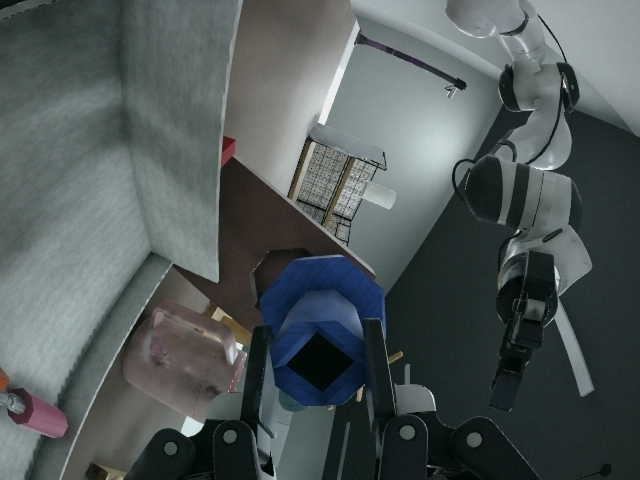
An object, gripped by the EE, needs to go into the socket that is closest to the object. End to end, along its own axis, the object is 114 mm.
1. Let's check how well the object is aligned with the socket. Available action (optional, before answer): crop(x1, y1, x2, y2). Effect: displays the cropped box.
crop(190, 190, 480, 480)
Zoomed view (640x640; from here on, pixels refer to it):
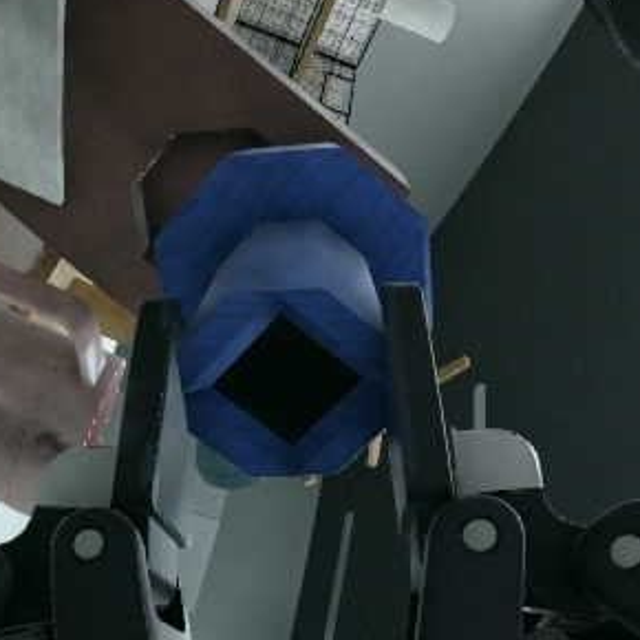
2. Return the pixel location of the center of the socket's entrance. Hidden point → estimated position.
(222, 218)
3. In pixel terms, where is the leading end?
(298, 233)
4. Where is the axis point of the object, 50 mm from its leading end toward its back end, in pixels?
(295, 277)
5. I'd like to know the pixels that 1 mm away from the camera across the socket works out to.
2.7
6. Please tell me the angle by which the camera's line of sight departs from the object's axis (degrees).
13°
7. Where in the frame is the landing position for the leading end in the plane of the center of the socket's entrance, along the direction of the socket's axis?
(298, 223)
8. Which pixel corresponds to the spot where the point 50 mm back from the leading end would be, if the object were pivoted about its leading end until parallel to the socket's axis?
(297, 299)
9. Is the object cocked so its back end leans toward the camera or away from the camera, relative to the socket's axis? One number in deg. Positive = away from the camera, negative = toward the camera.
-7
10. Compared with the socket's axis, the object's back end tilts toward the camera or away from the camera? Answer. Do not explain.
Toward
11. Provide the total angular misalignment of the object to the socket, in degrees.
7°
